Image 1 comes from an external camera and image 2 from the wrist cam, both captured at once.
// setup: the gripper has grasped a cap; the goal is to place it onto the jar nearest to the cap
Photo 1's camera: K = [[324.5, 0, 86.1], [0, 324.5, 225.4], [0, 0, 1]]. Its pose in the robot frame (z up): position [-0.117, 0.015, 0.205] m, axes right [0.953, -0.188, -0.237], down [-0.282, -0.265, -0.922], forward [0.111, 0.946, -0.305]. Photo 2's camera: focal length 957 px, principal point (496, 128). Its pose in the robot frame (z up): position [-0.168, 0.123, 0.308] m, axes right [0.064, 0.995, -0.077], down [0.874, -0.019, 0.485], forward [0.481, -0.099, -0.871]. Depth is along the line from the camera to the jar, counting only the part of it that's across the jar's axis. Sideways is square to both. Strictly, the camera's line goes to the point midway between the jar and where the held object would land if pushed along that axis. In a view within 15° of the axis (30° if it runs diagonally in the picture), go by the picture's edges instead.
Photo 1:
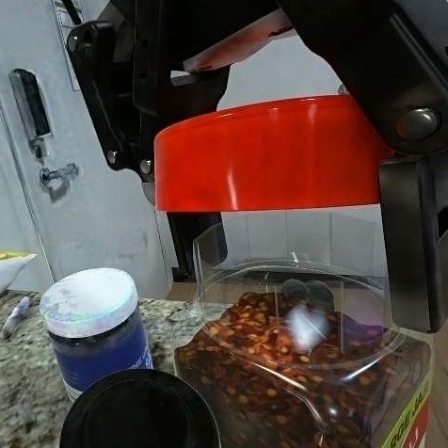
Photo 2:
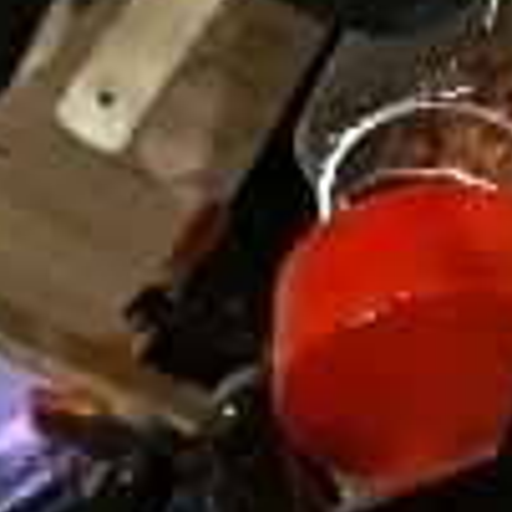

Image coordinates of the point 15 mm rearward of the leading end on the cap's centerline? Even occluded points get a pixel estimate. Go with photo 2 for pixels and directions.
(442, 363)

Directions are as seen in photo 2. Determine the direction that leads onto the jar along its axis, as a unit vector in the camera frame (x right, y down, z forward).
[0.08, -0.49, 0.87]

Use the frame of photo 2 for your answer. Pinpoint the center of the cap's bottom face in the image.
(434, 294)

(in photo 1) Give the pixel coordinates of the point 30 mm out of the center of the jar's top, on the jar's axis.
(275, 135)

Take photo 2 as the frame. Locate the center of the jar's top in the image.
(430, 275)

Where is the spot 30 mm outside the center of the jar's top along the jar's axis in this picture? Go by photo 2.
(405, 387)

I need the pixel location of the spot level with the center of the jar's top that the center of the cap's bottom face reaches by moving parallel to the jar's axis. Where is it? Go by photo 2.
(442, 256)

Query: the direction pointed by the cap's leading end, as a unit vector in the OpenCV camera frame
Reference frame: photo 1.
[0.06, 1.00, 0.08]

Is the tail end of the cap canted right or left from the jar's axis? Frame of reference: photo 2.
Right

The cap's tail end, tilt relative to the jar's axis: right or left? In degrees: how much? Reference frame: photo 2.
15° right

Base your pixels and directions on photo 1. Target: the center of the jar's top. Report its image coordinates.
(281, 240)

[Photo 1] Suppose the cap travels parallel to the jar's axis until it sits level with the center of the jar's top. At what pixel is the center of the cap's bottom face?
(260, 242)

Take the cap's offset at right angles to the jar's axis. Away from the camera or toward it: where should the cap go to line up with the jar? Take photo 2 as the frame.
Away from it

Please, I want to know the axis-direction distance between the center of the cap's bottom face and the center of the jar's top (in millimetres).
11.5

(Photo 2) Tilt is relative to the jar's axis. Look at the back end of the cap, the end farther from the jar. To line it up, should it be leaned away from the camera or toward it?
Toward it

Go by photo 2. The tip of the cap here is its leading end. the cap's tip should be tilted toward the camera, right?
no

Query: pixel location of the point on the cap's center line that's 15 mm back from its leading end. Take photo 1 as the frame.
(256, 151)

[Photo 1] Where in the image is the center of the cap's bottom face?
(257, 205)

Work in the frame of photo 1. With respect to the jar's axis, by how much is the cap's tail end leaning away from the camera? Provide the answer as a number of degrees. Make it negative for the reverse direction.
+17
